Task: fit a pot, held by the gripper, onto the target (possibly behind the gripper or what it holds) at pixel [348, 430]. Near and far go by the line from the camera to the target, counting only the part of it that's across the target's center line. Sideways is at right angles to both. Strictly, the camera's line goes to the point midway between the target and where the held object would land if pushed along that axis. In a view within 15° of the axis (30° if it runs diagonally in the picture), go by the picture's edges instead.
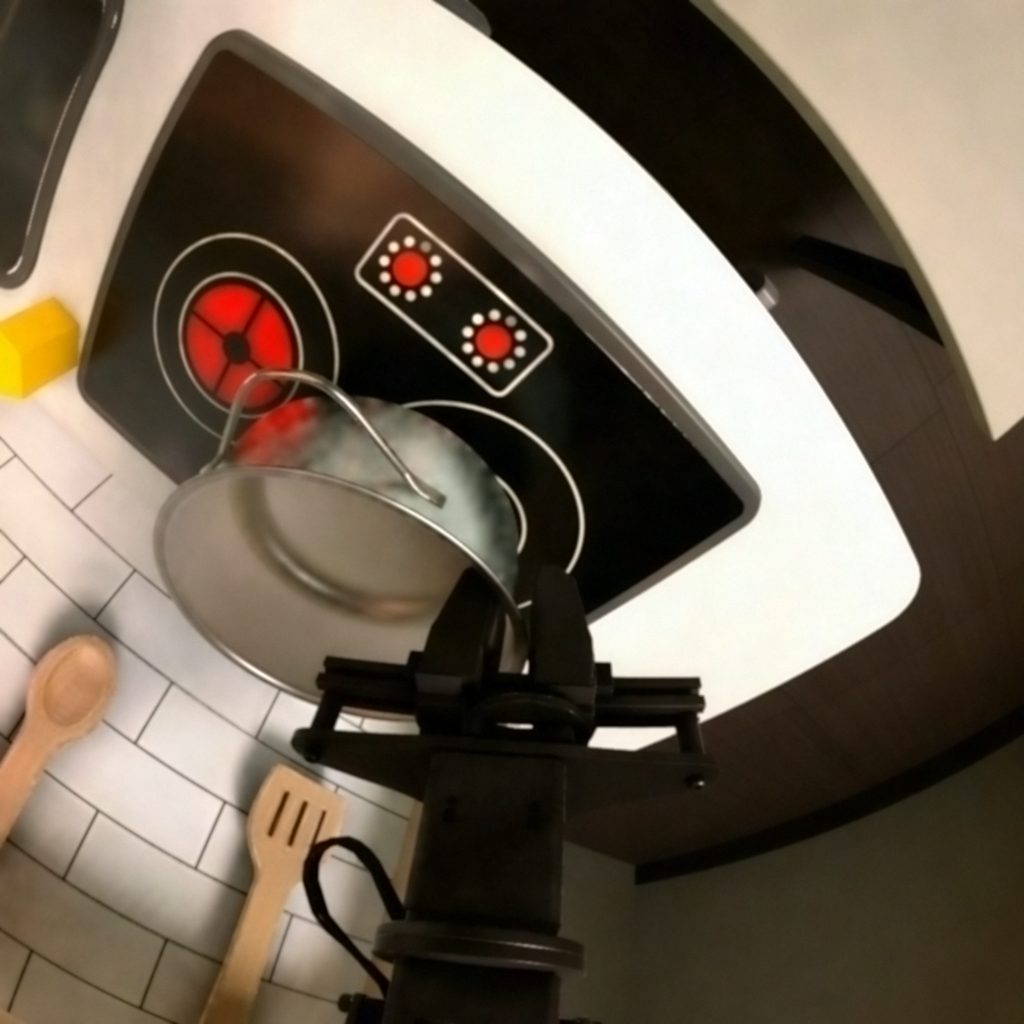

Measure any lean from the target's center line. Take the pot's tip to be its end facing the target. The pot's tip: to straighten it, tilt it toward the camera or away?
Away, by 3°.
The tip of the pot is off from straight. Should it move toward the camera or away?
away
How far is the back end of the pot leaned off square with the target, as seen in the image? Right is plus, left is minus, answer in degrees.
5°
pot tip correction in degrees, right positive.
5
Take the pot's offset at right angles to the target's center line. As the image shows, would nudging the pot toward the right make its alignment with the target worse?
Yes
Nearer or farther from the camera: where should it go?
nearer
